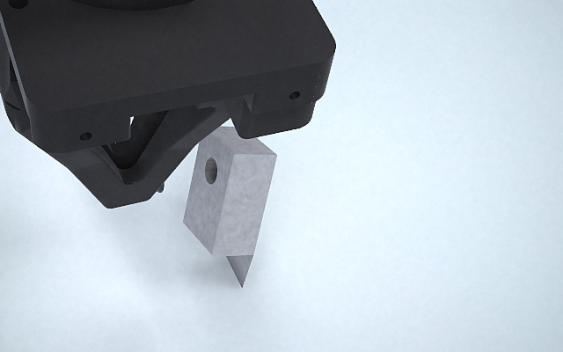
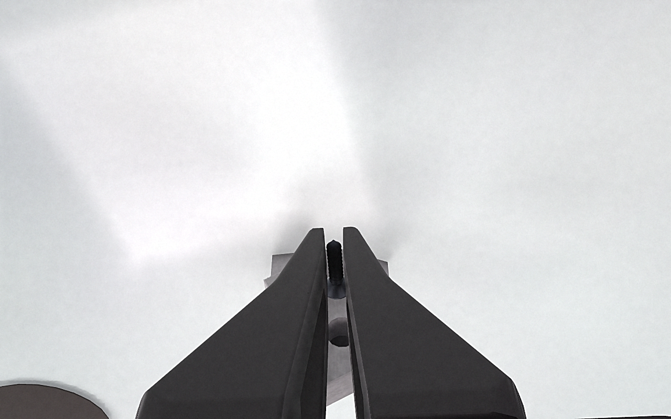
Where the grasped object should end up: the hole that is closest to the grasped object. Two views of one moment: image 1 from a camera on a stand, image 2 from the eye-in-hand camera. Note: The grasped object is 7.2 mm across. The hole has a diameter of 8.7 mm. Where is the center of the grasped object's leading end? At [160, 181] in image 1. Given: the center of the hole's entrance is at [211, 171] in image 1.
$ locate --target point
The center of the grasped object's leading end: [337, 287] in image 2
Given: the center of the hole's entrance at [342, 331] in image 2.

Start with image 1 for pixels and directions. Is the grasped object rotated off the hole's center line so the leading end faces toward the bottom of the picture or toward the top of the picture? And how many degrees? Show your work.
Leading end at [160, 181]
10 mm back along its center line: [129, 184]
If it were straight, that would be at [130, 181]
The difference has a component of 2.9 px toward the bottom of the picture
At about 3.24 px/mm, that's 2.9 / 3.24 = 0.9 mm
Its tail end leans asin(0.9 / 10) = 5° that way, so its leading end points toward the top of the picture
Answer: Up, 5°
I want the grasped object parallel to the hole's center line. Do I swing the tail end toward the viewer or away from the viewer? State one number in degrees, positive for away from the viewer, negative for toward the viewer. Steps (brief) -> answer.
If it were straight, the grasped object would be seen about 65° from end-on
It's seen about 69° from end-on
Its tail end leans 69 - 65 = 4° away from the viewer, so its leading end points toward the viewer
Answer: -4
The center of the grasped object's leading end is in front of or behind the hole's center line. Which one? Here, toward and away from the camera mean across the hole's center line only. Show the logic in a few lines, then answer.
Image 1: leading end at [160, 181], hole at [211, 171]
Image 2: leading end at [337, 287], hole at [342, 331]
Let g be the gap along the axis, d the offset away from image 1's camera, and s the offset downward in image 1
s ≈ 3.4 mm
In image 1 it looks 16.0 mm out along the axis: 0.89 g + 0.46 d = 16.0
In image 2 it looks -0.9 mm across the axis (right is positive): 0.64 d - 0.77 s = -0.9
Solving: g = 16.6 mm, d = 2.7 mm
Answer: Behind
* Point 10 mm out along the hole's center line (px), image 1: [182, 170]
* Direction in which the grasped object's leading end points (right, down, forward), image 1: [0.88, -0.08, 0.47]
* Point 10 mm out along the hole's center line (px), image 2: [341, 314]
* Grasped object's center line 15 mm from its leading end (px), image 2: [334, 250]
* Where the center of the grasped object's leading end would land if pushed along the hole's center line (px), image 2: [338, 317]
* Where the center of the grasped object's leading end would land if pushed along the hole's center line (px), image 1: [207, 181]
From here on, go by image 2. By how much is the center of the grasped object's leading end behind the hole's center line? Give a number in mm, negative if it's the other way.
4.2
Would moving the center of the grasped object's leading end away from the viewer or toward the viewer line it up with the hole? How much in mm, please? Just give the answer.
Toward, 4.2 mm
